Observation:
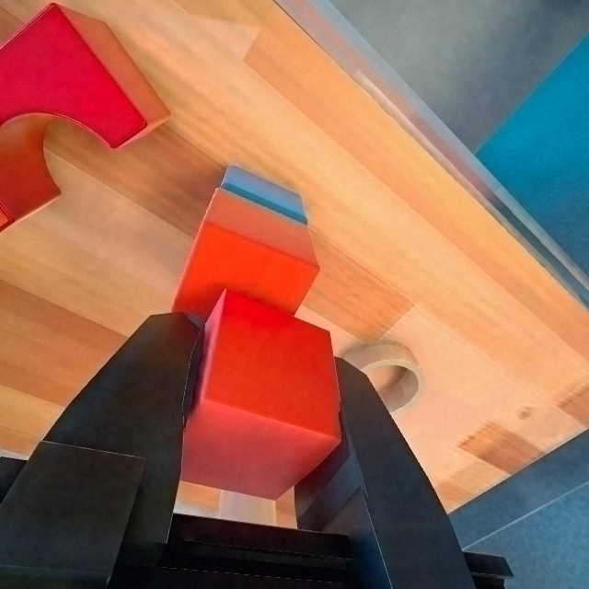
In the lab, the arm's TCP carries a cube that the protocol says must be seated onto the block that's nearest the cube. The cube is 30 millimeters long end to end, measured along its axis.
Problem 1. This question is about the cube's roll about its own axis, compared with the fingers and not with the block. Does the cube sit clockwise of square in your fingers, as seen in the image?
Yes
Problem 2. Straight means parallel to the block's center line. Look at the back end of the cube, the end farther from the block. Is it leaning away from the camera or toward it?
Away
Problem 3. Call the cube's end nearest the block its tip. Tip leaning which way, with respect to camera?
Toward the camera.
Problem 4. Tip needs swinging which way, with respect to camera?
Away from the camera.
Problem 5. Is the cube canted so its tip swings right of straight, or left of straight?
Right
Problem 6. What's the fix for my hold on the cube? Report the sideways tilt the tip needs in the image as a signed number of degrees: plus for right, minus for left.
-2°
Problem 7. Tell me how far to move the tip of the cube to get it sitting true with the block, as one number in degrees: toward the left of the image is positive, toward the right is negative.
2°
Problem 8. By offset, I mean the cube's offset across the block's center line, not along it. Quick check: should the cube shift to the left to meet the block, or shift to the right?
It should shift to the left.
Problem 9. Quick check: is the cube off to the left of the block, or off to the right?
It's off to the right.
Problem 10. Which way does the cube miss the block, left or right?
right
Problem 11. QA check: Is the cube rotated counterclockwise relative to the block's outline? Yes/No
No
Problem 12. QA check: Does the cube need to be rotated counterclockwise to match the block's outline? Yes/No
Yes
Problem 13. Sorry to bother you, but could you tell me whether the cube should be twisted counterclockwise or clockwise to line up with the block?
Counterclockwise
